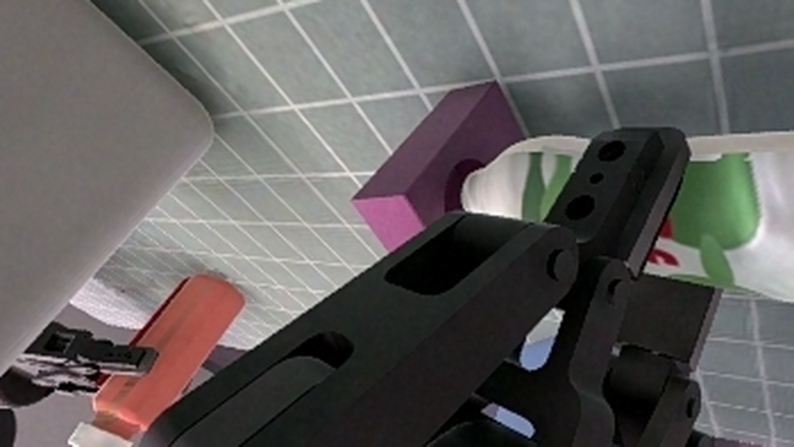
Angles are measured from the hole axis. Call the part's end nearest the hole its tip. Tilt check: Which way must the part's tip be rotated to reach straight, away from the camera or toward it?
The tip must be rotated 8° toward the camera.
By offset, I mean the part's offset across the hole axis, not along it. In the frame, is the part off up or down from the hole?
up
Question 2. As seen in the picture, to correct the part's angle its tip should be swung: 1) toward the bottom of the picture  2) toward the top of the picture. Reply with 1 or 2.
1
